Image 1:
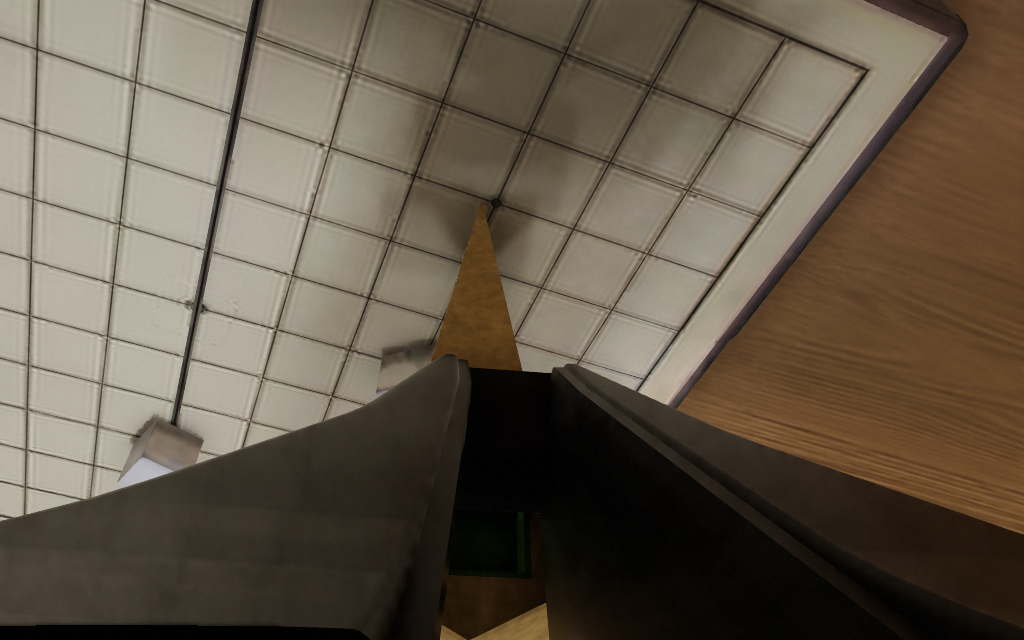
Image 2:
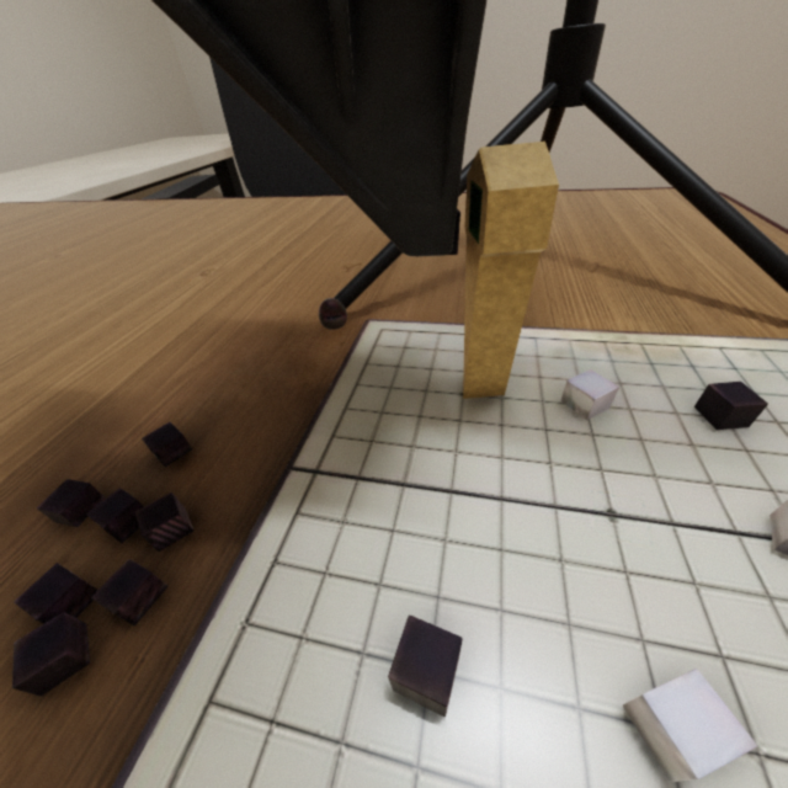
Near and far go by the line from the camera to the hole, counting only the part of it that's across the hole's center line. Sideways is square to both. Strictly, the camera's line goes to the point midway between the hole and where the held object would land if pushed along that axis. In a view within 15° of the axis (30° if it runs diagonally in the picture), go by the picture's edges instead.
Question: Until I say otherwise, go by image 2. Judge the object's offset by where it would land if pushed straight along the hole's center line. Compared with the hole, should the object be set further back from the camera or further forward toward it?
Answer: Further forward

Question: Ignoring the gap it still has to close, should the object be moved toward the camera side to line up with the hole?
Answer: Yes

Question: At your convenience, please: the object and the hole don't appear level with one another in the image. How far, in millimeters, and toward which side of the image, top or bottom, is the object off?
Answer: Toward the bottom, 4 mm

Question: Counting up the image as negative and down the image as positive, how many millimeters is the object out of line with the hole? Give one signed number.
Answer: +4 mm

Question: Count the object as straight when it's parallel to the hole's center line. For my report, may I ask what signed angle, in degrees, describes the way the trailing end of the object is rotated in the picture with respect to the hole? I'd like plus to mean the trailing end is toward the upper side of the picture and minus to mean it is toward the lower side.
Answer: +2°
